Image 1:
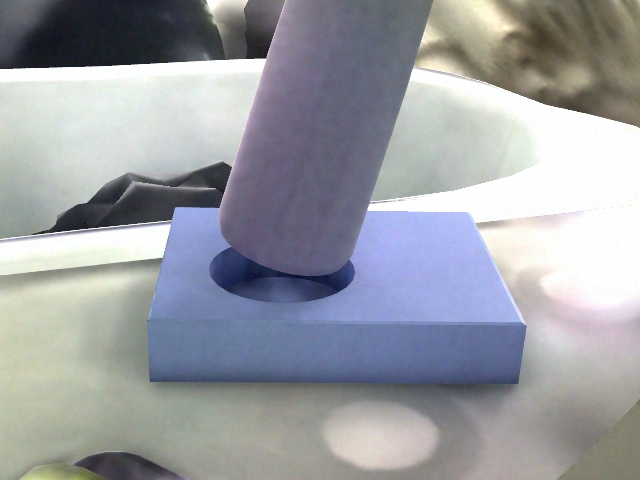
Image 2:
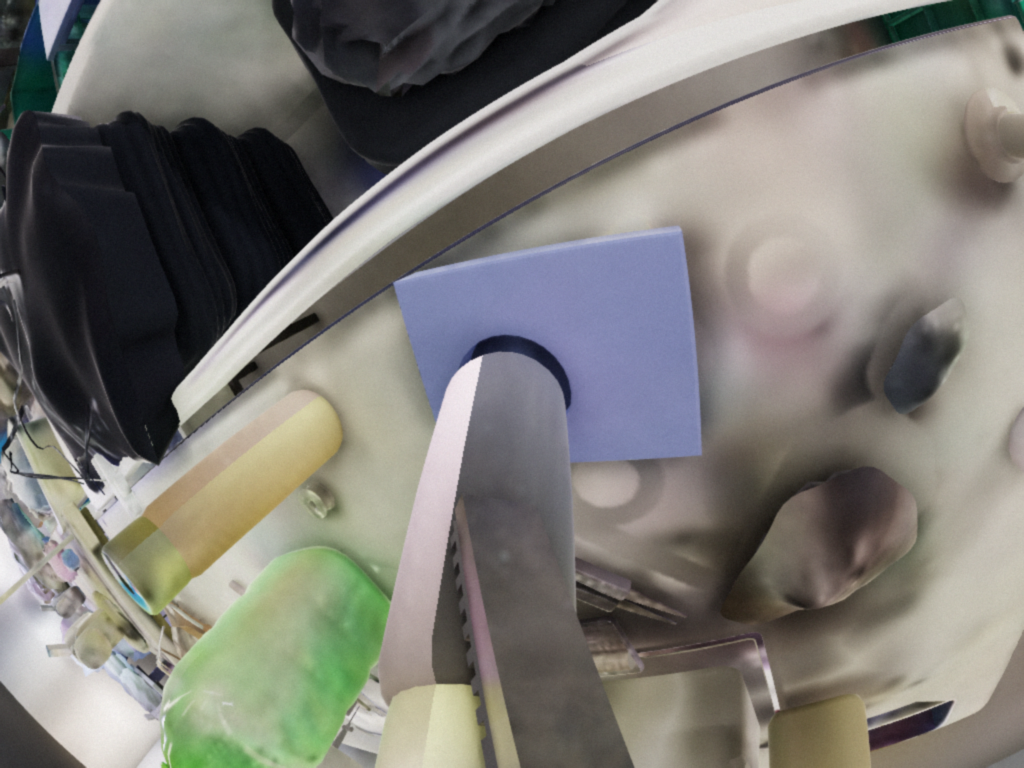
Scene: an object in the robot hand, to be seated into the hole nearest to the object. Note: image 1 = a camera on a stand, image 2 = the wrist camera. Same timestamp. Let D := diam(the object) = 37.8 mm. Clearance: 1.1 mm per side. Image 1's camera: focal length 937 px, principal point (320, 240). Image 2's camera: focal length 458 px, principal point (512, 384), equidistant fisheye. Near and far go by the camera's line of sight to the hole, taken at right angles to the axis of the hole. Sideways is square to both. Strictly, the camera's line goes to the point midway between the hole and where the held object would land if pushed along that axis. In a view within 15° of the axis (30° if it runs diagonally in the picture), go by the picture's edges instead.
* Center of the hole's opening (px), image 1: (282, 268)
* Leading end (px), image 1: (283, 241)
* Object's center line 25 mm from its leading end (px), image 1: (309, 159)
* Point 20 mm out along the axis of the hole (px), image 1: (283, 201)
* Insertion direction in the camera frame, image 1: [-0.04, 0.91, 0.41]
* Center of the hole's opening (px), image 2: (512, 391)
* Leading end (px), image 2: (504, 403)
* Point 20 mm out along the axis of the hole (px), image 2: (492, 420)
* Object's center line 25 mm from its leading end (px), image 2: (500, 446)
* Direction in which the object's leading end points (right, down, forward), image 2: [0.04, -0.43, 0.90]
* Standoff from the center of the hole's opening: 8 mm
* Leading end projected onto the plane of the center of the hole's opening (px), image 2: (512, 392)
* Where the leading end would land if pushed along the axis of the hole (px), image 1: (282, 268)
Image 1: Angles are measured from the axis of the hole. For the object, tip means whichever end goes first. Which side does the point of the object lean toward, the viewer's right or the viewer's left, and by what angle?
The viewer's left, 14°
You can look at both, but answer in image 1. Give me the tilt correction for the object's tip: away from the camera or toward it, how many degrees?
Toward the camera, 3°
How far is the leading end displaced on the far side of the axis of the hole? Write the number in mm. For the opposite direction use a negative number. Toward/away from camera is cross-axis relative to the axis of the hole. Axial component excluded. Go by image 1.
0
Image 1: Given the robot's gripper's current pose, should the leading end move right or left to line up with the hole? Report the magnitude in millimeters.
0 mm
